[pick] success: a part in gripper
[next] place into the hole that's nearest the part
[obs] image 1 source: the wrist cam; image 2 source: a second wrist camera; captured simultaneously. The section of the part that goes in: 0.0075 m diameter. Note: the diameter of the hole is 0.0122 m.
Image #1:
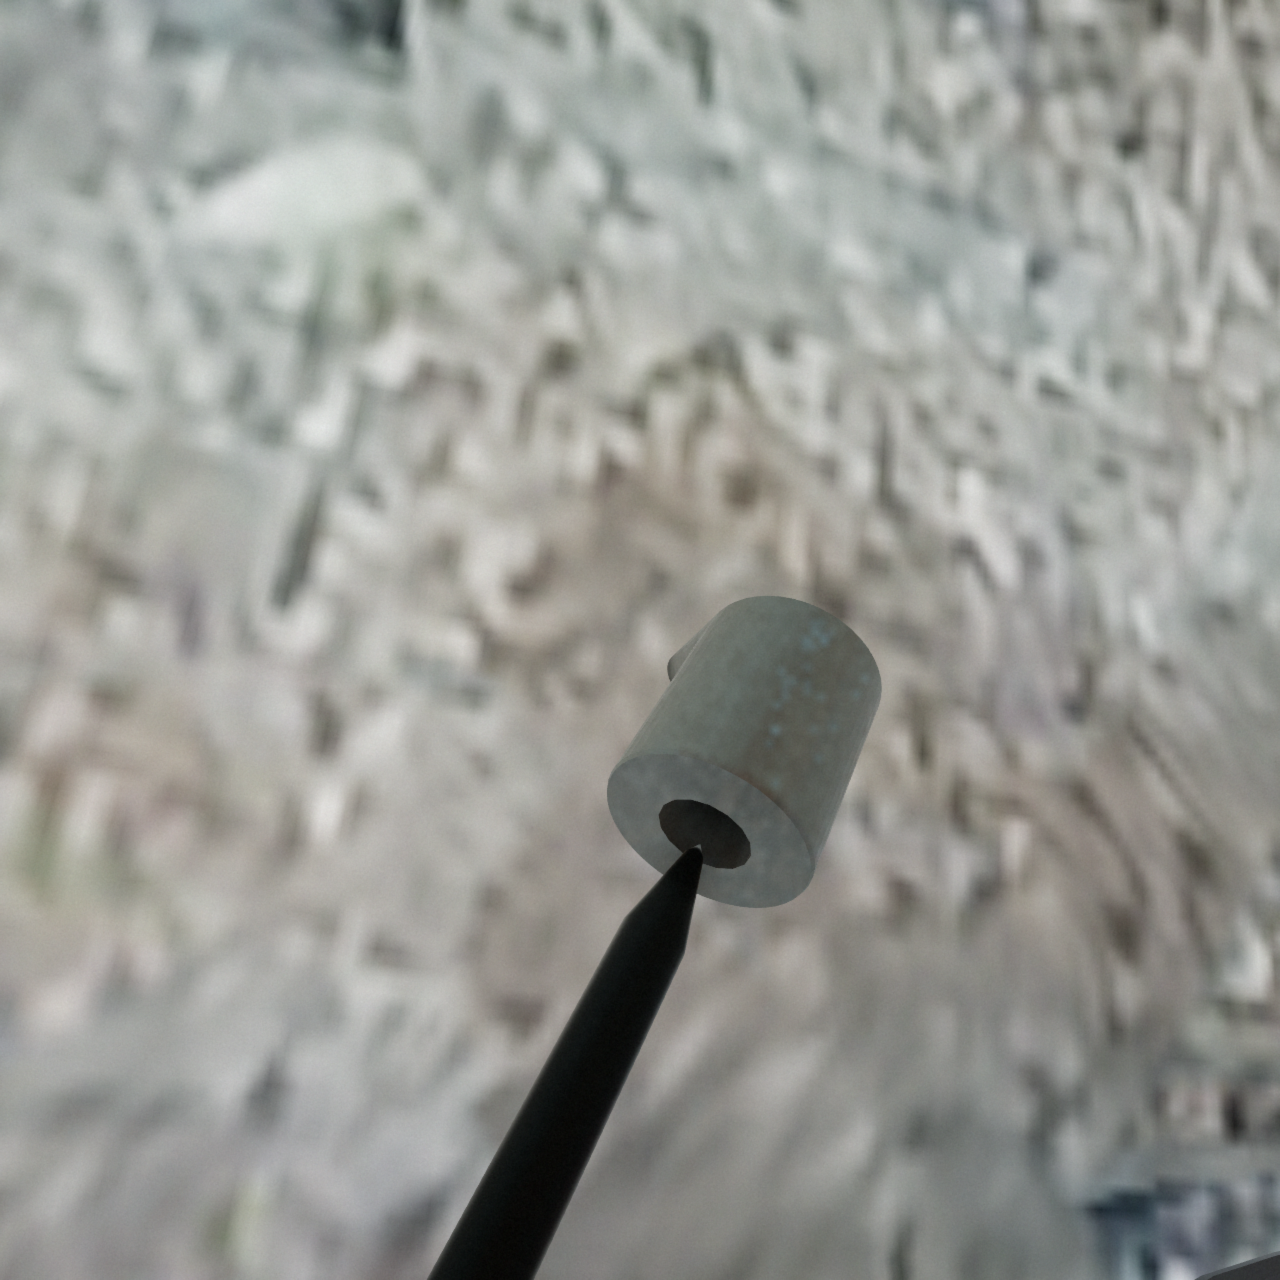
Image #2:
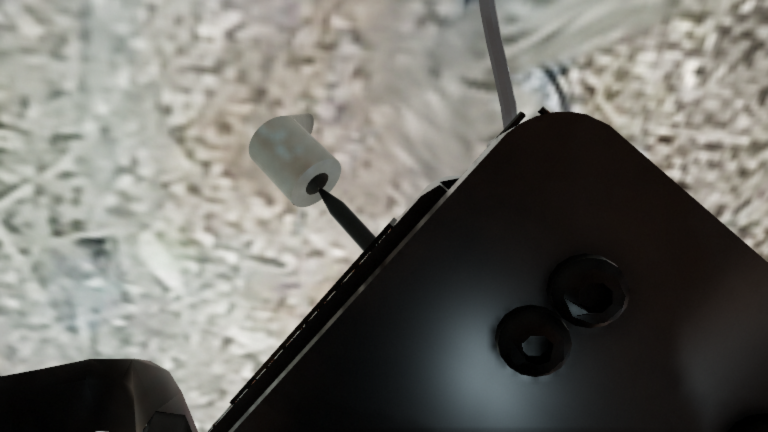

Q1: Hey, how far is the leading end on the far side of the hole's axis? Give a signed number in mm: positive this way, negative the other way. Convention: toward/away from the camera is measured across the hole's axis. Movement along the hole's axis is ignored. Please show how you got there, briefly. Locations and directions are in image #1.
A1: Image #1: leading end at [700, 843], hole at [704, 834]
Image #2: leading end at [318, 187], hole at [317, 183]
Let g be the gap along the axis, d the offset away from image #1's camera, and s the offset to the right in image #1
s ≈ 0.1 mm
In image #1 it looks 1.2 mm out along the axis: 0.84 g + 0.55 d = 1.2
In image #2 it looks -0.9 mm across the axis (right is positive): 0.6 d + 0.8 s = -0.9
Solving: g = 2.5 mm, d = -1.6 mm
Answer: -1.6

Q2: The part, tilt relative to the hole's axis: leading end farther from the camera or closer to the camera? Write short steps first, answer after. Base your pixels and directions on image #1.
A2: Leading end at [700, 843]
30 mm back along its center line: [582, 1076]
If it were straight, that would be at [577, 1081]
The difference has a component of 6.2 px closer to the camera
At about 3.37 px/mm, that's 6.2 / 3.37 = 1.8 mm
Its tail end leans asin(1.8 / 30) = 3° that way, so its leading end points farther from the camera
Answer: farther

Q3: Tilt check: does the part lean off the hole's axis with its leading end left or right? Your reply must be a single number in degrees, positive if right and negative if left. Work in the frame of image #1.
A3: 0

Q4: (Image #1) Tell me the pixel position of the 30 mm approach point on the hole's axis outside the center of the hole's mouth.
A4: [586, 1062]

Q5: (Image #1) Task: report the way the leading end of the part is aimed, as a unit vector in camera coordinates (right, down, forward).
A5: [0.42, -0.56, 0.71]

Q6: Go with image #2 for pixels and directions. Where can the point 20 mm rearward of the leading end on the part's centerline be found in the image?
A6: [345, 218]

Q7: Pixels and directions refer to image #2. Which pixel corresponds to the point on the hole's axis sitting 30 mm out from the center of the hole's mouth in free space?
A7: [361, 229]

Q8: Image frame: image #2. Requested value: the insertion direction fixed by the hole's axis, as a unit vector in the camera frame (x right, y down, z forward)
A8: [-0.68, -0.65, 0.33]

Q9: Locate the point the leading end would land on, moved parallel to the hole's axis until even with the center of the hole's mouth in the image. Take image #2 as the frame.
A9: [314, 184]

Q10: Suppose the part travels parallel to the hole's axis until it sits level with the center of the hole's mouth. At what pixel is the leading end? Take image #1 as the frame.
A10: [708, 828]
